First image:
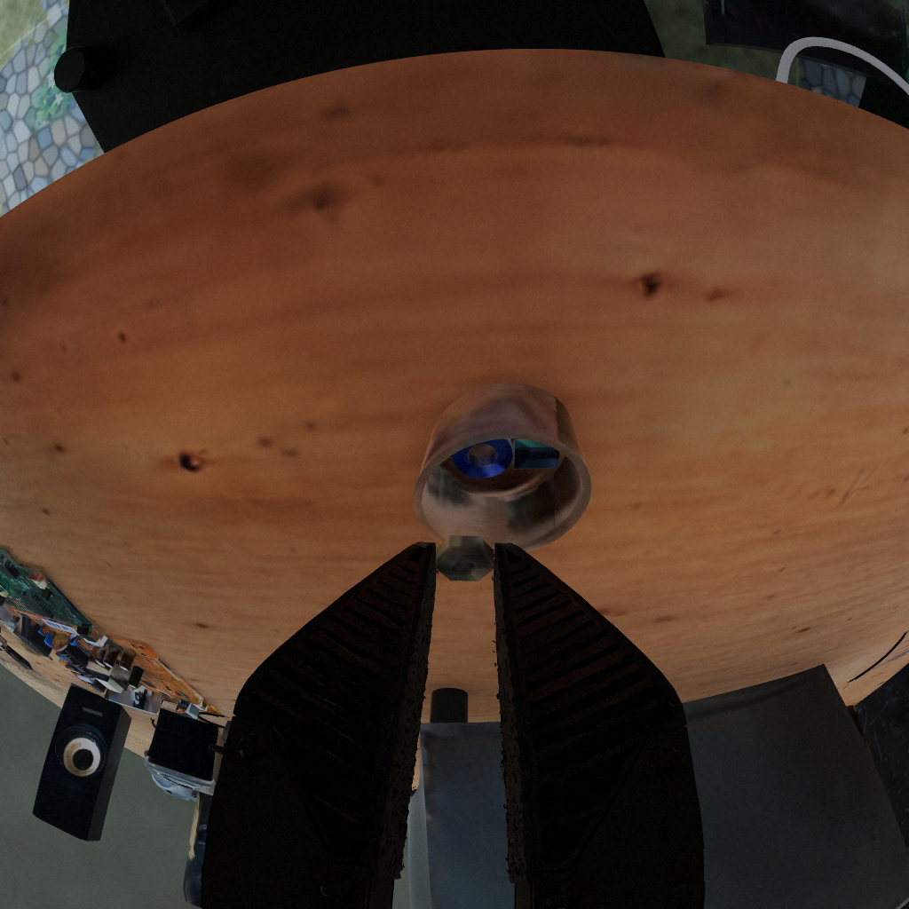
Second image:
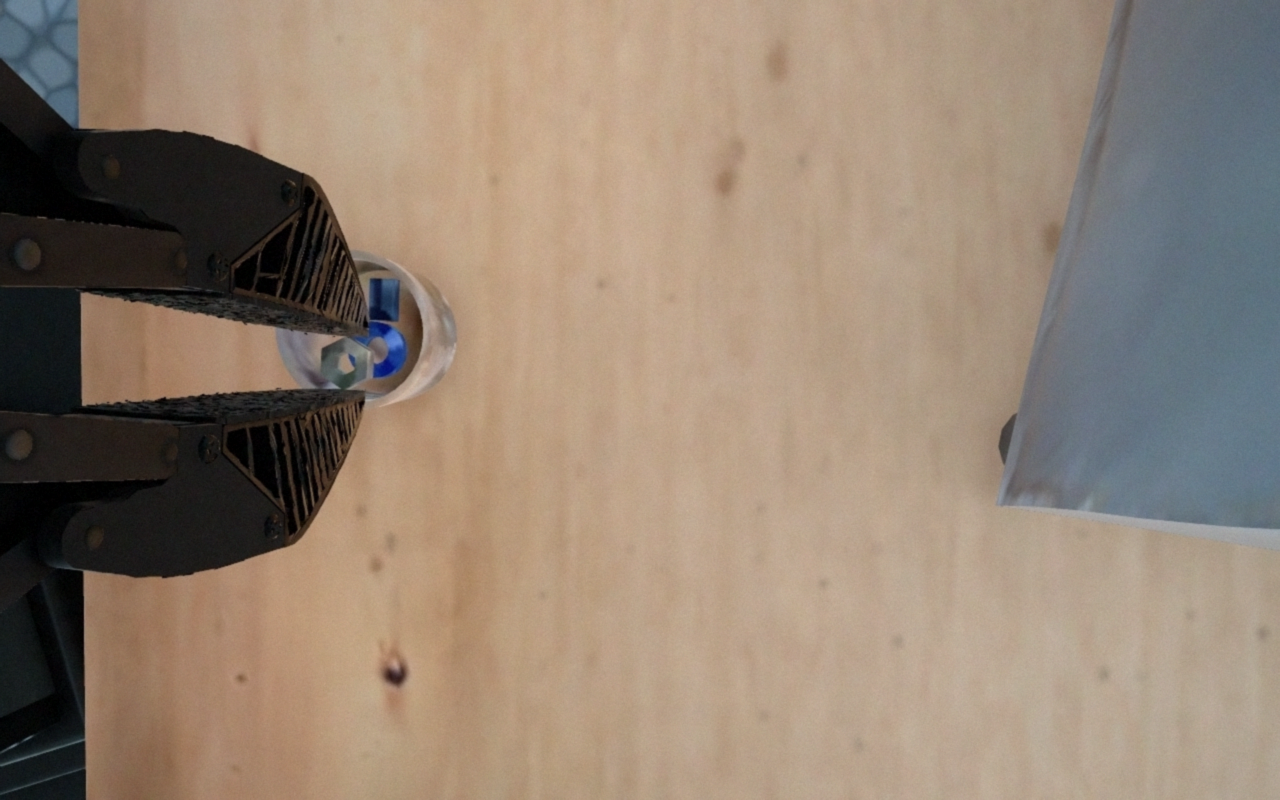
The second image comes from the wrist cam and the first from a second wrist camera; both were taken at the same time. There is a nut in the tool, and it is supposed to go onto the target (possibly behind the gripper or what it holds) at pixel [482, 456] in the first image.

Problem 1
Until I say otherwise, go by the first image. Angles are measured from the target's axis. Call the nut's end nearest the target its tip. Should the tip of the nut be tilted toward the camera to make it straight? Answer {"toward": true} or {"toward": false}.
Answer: {"toward": false}

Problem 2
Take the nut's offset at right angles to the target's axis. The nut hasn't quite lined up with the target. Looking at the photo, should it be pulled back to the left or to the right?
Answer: It should be pulled back to the right.

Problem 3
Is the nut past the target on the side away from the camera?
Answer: Yes

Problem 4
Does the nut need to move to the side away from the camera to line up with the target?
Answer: No

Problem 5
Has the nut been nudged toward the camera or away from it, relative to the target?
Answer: Away from it
